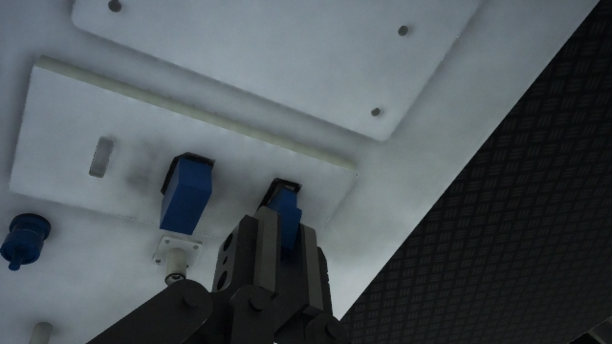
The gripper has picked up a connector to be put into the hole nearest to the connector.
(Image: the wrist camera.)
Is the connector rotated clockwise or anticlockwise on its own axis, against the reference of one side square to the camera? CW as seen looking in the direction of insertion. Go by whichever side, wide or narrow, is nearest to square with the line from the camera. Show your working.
Across its leading end, its midline runs from [270, 200] to [284, 207]
Square to the camera, that would run from [269, 203] to [285, 204]
So it's rolled about 29° clockwise
Final answer: clockwise
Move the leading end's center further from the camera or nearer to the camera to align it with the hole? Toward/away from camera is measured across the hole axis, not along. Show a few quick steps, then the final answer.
Leading end at [277, 203], hole at [276, 203]
Gap along the axis ≈ 2.0 mm
Pushed straight in, it lands at [276, 200]
Its miss has a component of 2.8 px nearer to the camera
Scale that way ≈ 1.89 px/mm
Offset = 2.8 / 1.89 = 1.5 mm
Final answer: further
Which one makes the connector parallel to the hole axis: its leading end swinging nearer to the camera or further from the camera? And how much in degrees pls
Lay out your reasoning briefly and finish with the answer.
Leading end at [277, 203]
10 mm back along its center line: [276, 221]
If it were straight, that would be at [281, 220]
The difference has a component of 0.1 px further from the camera
At about 1.93 px/mm, that's 0.1 / 1.93 = 0.1 mm
Its tail end leans asin(0.1 / 10) = 1° that way, so its leading end points nearer to the camera
Final answer: further, 1°
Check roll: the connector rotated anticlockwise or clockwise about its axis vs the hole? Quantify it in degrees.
clockwise, 6°
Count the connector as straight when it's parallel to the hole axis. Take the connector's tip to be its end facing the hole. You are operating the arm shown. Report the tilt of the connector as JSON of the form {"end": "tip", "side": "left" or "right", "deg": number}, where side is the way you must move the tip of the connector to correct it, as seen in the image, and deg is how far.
{"end": "tip", "side": "left", "deg": 10}
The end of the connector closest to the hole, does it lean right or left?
It leans right.
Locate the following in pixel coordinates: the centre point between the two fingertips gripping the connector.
[274, 246]
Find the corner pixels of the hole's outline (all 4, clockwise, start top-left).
[278, 182], [296, 187], [275, 222], [258, 218]
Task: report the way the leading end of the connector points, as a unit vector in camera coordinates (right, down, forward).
[-0.02, -0.62, 0.78]
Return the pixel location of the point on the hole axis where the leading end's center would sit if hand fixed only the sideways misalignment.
[277, 206]
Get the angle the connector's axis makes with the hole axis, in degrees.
10°
